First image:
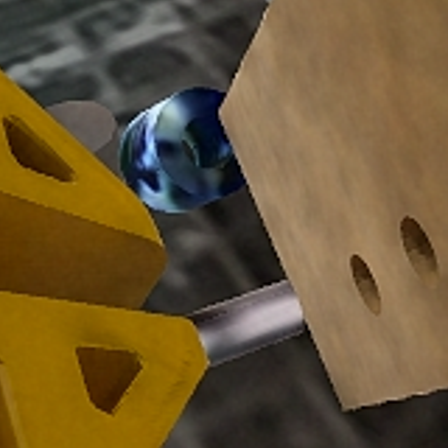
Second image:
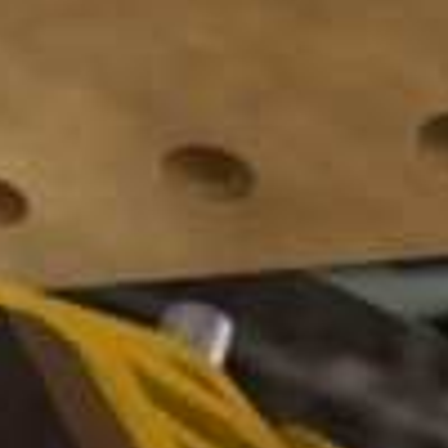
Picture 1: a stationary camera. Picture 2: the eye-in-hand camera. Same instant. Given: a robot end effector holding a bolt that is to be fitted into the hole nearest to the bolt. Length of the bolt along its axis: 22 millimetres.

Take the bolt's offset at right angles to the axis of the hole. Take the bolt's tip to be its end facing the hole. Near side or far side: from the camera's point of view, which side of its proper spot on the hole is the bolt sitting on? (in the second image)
Near side

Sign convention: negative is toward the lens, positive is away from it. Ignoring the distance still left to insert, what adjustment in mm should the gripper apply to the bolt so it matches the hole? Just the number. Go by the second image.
1

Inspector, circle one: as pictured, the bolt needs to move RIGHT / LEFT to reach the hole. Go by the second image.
Left

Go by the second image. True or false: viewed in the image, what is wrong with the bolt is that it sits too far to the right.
True

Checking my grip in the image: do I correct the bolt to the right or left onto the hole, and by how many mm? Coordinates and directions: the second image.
Left, 2 mm
